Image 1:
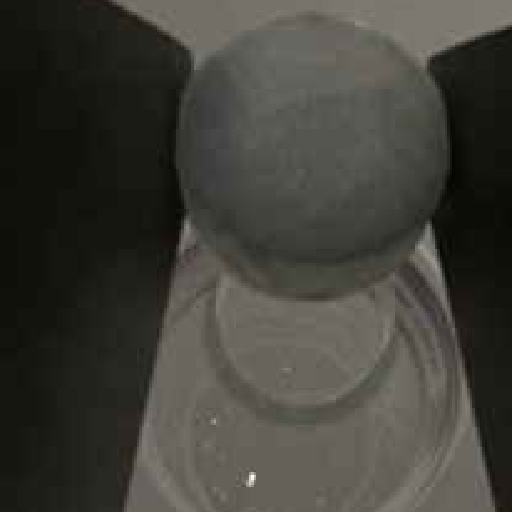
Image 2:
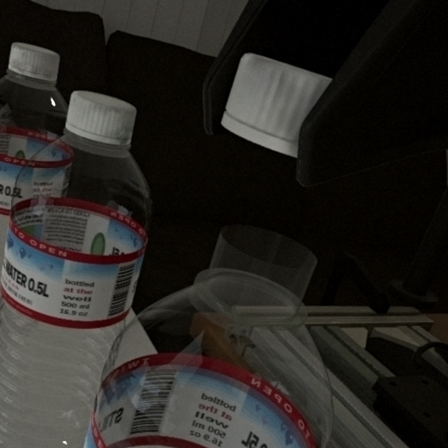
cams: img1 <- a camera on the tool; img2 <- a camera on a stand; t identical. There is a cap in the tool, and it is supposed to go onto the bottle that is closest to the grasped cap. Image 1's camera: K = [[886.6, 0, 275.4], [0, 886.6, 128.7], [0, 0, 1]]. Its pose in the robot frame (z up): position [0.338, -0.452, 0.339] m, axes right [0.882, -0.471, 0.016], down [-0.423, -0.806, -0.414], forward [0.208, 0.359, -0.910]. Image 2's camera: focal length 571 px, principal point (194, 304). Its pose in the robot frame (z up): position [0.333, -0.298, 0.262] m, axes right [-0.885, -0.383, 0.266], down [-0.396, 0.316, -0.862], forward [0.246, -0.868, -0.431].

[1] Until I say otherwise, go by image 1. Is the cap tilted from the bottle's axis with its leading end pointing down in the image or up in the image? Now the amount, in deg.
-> 0.8° up
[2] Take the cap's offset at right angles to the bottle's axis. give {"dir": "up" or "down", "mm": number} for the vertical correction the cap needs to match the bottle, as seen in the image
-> {"dir": "down", "mm": 7.9}
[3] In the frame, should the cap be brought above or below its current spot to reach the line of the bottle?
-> Below
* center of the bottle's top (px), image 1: (301, 321)
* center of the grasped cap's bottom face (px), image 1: (307, 180)
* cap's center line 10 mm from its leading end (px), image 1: (311, 146)
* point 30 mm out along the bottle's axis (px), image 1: (312, 267)
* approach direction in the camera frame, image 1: [-0.02, 0.41, 0.91]
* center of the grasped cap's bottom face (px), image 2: (284, 142)
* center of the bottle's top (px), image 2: (251, 294)
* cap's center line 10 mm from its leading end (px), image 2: (301, 95)
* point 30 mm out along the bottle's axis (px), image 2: (292, 180)
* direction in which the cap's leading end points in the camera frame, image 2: [-0.28, 0.86, 0.43]
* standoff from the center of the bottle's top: 38.3 mm
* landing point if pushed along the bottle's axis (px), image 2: (232, 298)
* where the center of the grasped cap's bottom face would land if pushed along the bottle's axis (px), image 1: (295, 270)
